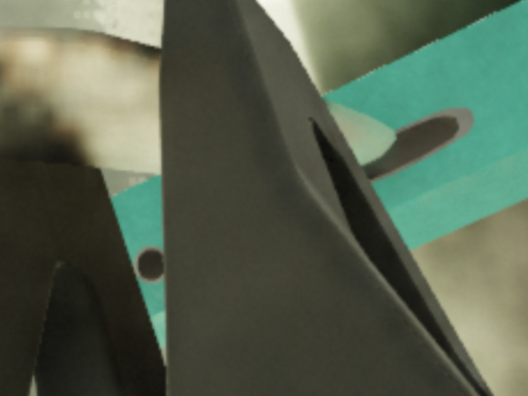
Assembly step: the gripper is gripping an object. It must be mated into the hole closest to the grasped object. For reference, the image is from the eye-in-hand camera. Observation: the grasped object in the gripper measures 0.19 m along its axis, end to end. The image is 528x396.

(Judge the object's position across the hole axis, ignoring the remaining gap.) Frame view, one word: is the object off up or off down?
down
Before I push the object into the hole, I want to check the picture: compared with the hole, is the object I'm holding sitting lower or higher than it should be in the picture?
lower
